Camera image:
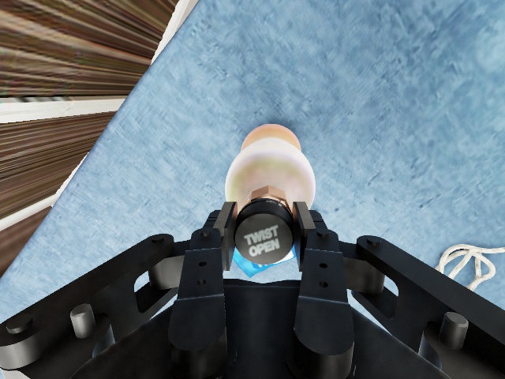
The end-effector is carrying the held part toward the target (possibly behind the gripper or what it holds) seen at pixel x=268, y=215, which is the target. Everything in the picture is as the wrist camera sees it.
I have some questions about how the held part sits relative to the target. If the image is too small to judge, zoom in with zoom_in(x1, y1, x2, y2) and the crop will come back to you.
zoom_in(210, 160, 310, 260)
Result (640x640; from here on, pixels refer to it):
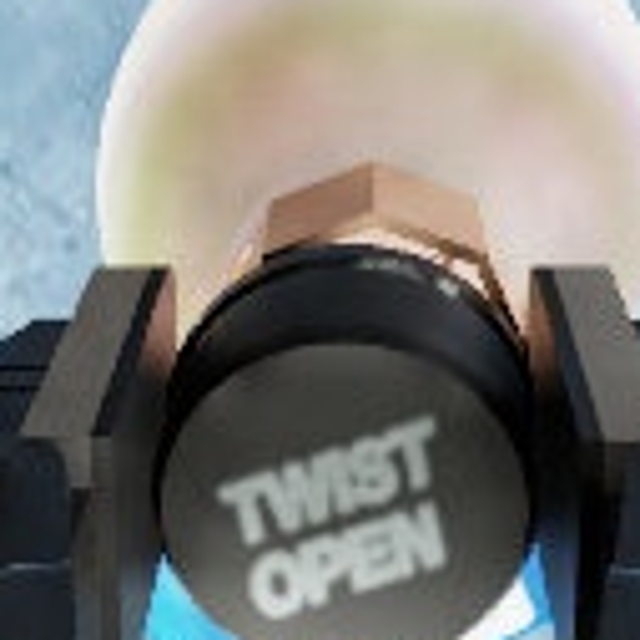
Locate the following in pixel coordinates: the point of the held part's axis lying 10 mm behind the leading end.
(350, 471)
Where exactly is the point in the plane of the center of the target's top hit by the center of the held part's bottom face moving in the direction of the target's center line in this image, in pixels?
(351, 407)
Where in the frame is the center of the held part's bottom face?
(351, 417)
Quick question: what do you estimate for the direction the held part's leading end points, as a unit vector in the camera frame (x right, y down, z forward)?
[0.06, -0.32, 0.95]
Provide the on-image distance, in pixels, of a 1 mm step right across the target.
11.3
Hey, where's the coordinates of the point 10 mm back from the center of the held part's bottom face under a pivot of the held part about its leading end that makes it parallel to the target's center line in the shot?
(350, 473)
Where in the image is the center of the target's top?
(375, 357)
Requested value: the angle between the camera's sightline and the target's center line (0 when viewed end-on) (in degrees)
25
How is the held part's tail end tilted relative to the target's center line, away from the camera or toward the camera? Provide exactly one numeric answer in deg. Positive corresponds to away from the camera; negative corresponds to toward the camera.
-1
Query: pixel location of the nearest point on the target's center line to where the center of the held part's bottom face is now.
(375, 367)
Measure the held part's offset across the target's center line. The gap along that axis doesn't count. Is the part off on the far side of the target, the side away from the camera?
Yes
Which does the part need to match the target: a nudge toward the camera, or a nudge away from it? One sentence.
It needs a nudge toward the camera.
